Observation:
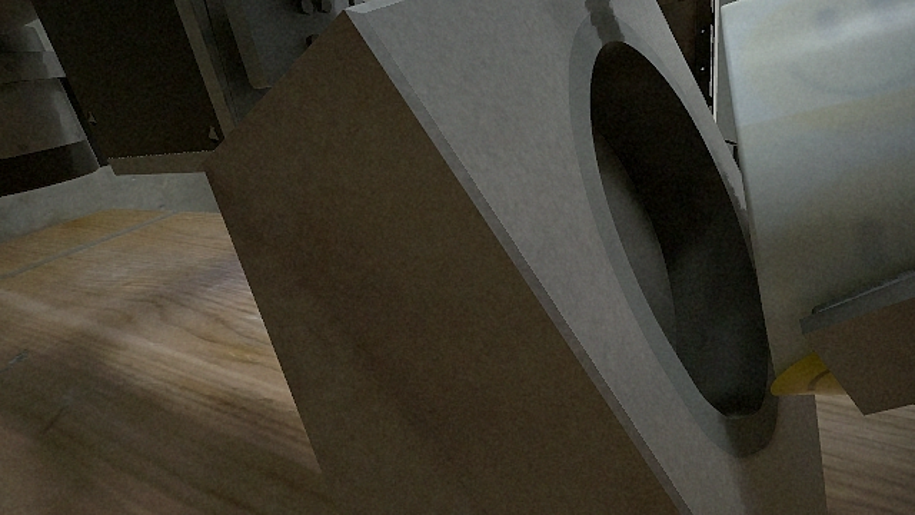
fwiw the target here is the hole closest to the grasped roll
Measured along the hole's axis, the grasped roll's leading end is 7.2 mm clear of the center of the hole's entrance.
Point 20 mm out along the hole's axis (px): x=826, y=174
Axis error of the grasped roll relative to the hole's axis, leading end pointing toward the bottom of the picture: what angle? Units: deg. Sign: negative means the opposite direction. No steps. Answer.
-11
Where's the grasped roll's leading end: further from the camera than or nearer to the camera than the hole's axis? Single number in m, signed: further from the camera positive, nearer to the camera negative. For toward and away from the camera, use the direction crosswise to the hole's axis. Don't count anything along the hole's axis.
0.0080
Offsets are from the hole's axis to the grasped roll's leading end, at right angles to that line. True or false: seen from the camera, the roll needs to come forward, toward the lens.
True
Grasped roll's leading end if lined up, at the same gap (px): x=736, y=205
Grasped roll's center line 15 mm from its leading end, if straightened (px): x=847, y=170
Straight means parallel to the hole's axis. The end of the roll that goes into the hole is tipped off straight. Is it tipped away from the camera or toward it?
toward
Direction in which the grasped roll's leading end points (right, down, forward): [-0.85, 0.12, 0.52]
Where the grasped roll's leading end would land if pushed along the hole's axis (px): x=705, y=217
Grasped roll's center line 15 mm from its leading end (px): x=850, y=188
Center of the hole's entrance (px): x=692, y=219
